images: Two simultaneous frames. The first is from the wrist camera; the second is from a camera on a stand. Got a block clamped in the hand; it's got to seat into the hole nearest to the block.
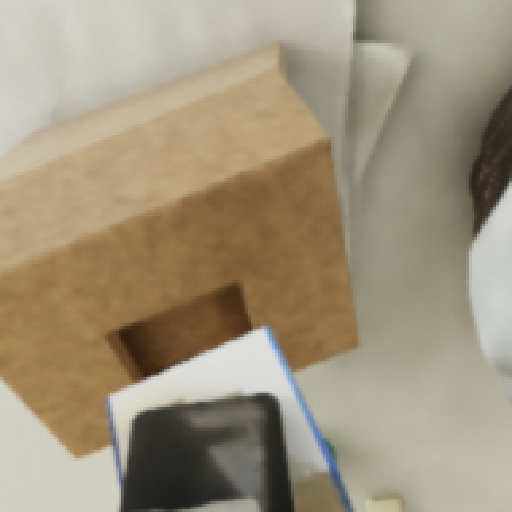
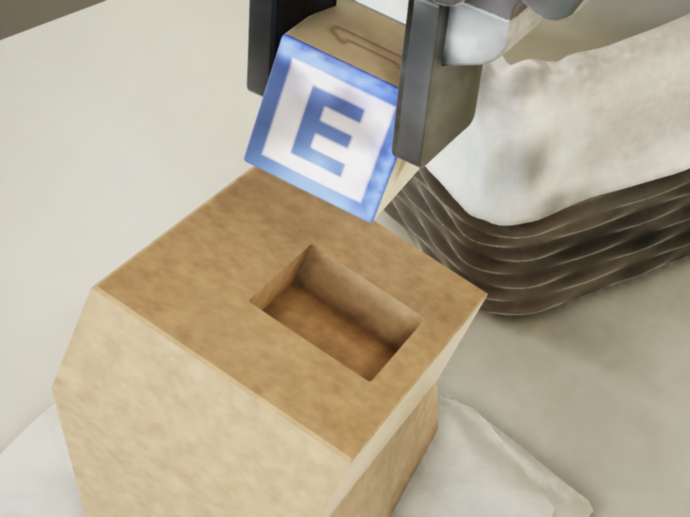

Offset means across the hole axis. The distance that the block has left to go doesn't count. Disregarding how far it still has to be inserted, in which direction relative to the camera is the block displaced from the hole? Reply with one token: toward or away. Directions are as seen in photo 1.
toward
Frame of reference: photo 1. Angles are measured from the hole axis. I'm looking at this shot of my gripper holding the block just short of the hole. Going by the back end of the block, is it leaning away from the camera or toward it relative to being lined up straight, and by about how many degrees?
Toward the camera, 5.8°
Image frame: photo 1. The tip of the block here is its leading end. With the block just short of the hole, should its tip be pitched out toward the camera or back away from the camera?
Out toward the camera
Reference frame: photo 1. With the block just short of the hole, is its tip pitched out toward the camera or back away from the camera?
Back away from the camera
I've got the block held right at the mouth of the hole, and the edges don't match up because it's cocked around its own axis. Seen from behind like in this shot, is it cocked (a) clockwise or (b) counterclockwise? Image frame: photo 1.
b
